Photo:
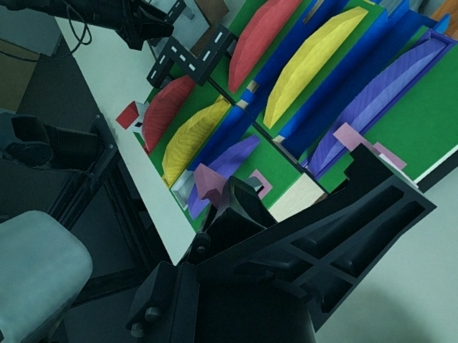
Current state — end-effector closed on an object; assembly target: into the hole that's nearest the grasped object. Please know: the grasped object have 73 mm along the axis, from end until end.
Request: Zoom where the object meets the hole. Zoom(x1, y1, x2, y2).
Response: zoom(220, 120, 320, 220)
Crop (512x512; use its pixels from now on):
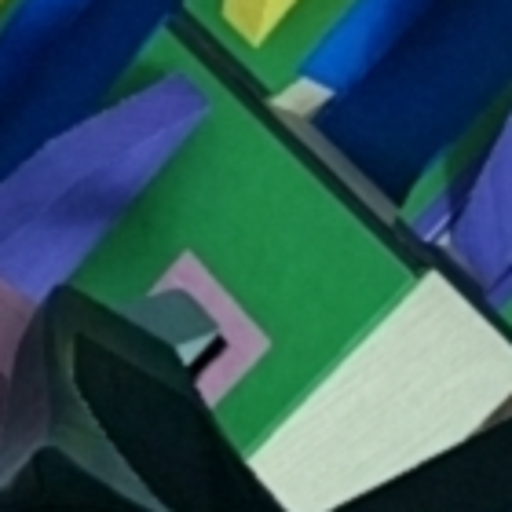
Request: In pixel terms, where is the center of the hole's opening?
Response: (185, 342)
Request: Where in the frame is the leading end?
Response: (191, 324)
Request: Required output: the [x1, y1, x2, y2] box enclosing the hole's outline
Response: [142, 293, 229, 392]
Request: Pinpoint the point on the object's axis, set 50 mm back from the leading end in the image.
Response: (37, 379)
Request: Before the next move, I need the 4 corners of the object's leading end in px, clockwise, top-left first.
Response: (189, 289), (224, 325), (192, 360), (158, 324)
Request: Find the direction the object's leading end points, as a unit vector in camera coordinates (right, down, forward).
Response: [0.51, -0.11, 0.86]
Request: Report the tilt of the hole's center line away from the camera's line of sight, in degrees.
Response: 29 degrees
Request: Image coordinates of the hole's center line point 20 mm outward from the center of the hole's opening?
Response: (126, 338)
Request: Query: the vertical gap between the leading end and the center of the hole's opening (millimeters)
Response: 13.9 mm
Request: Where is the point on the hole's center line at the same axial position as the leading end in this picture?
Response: (145, 339)
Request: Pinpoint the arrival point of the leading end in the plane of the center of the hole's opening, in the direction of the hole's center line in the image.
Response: (229, 328)
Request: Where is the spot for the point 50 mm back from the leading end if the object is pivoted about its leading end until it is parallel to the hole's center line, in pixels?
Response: (12, 307)
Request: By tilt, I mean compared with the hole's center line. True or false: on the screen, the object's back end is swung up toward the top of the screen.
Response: False
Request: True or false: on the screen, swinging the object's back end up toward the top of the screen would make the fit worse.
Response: False
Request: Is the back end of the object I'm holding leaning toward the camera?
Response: Yes.
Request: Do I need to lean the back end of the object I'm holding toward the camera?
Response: No.
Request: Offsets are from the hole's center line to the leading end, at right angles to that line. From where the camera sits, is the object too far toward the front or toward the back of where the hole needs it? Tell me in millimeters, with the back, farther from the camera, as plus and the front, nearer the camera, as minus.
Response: -8.6 mm
